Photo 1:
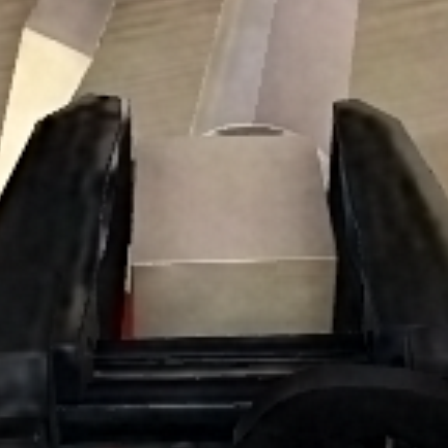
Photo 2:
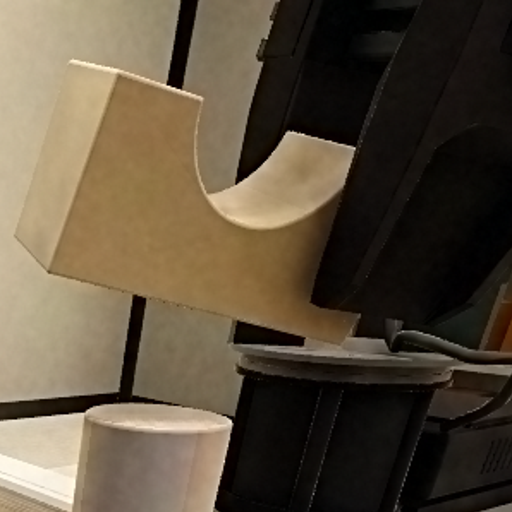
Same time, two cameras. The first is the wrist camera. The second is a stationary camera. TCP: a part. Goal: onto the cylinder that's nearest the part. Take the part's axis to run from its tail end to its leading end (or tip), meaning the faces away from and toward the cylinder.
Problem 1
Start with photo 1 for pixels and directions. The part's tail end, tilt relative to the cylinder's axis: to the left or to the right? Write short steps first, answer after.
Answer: Leading end at (221, 285)
10 mm back along its center line: (224, 329)
If it were straight, that would be at (210, 336)
The difference has a component of 11.7 px to the right
At about 6.14 px/mm, that's 11.7 / 6.14 = 1.9 mm
Its tail end leans asin(1.9 / 10) = 11° that way, so its leading end points to the left
Answer: Right

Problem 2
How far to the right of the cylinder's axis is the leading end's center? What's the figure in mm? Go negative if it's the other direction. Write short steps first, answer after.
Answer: Leading end at (221, 285), cylinder at (258, 182)
Gap along the axis ≈ 23.3 mm
Pushed straight on, it lands at (243, 180)
Its miss has a component of 15.1 px to the left
Scale that way ≈ 5.34 px/mm
Offset = 15.1 / 5.34 = 2.8 mm
Answer: -2.8

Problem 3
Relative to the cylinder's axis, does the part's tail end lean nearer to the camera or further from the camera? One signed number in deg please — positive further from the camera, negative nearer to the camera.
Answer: -13

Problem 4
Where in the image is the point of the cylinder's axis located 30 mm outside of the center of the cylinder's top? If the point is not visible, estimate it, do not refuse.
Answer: (231, 321)

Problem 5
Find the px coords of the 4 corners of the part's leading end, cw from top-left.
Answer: (135, 136), (315, 133), (296, 414), (136, 421)

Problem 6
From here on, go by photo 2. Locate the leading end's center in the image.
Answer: (173, 290)

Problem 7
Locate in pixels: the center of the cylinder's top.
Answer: (157, 413)

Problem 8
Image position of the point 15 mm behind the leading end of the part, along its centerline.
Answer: (210, 205)

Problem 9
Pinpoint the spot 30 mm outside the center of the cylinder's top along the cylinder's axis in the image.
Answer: (186, 252)

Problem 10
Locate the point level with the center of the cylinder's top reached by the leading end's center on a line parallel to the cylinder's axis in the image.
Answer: (151, 411)

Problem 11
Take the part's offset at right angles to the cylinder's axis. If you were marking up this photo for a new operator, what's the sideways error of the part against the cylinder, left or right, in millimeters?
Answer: Left, 1.2 mm

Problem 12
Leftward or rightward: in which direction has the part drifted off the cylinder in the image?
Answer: Leftward
